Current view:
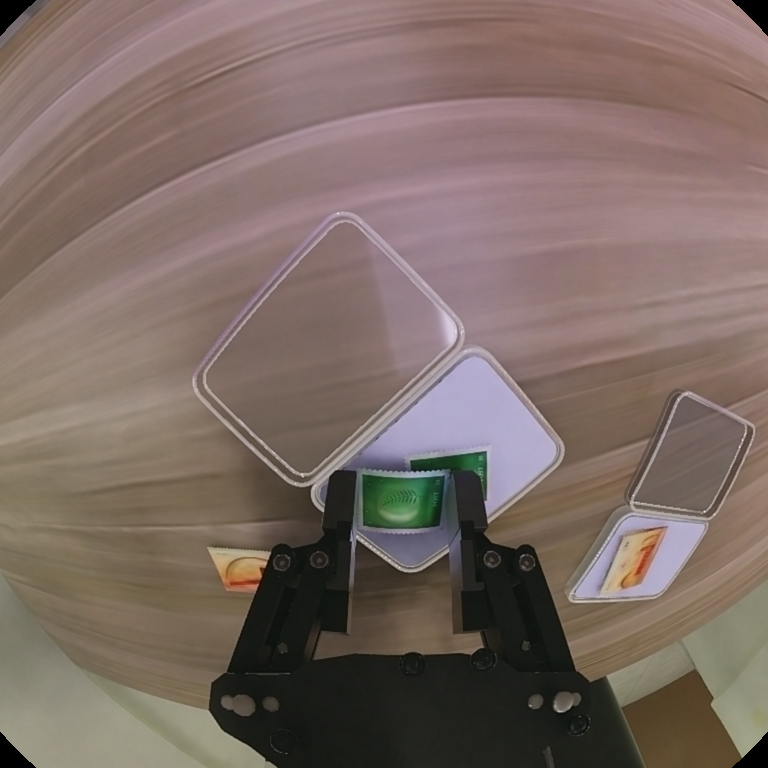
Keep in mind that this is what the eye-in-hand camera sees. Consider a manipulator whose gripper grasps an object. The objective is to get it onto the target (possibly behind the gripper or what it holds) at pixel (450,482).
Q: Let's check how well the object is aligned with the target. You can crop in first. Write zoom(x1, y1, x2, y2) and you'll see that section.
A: zoom(290, 350, 620, 680)
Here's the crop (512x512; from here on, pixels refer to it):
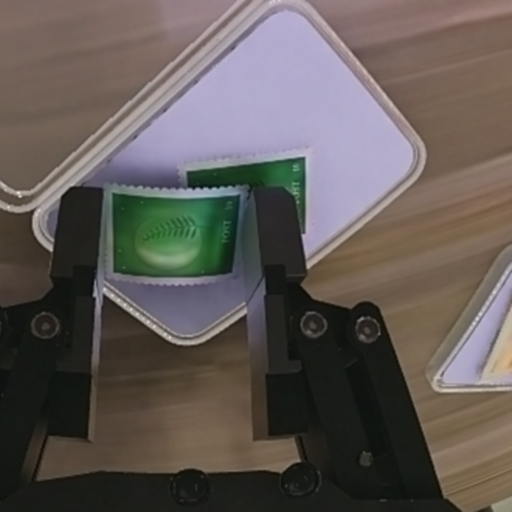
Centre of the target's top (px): (248,205)
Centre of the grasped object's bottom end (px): (174,233)
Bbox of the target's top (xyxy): [176, 146, 313, 256]
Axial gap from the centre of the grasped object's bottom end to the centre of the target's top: 7 mm
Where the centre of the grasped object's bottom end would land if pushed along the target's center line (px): (173,217)
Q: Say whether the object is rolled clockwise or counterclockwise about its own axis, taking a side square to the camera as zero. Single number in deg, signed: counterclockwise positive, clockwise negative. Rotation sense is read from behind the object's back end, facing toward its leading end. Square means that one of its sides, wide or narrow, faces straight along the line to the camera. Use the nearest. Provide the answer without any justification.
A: -4
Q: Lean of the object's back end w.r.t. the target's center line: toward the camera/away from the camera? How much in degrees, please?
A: 0°
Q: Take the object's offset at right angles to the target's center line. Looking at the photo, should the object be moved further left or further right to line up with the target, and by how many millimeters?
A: Further right, 17 mm
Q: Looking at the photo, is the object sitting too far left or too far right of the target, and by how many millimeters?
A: Too far left, 17 mm
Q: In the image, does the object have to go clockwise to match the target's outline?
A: No.
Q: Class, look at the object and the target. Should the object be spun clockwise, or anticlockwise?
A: anticlockwise
